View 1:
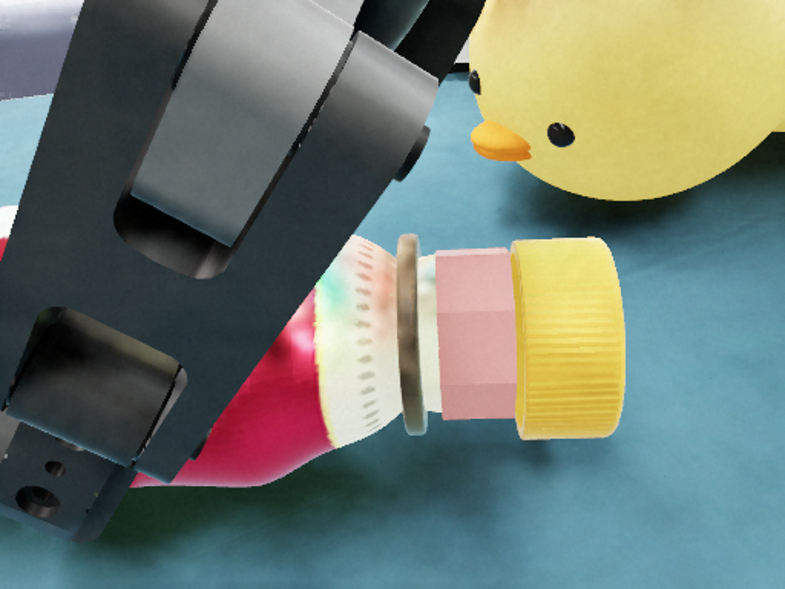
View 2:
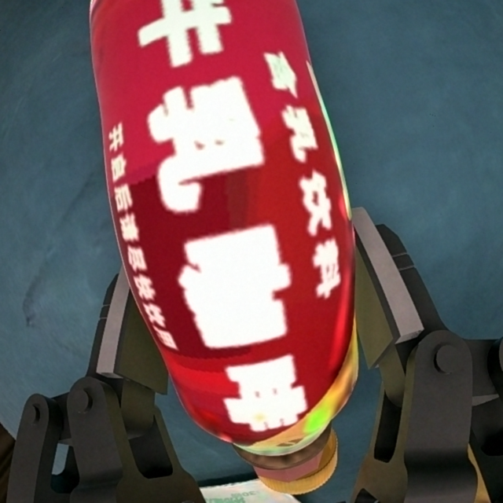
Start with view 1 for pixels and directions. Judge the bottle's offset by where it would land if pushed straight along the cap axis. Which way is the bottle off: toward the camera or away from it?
Toward the camera, 4.3 mm.
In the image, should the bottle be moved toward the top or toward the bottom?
Bottom
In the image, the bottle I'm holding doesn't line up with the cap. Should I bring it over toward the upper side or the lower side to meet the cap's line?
lower
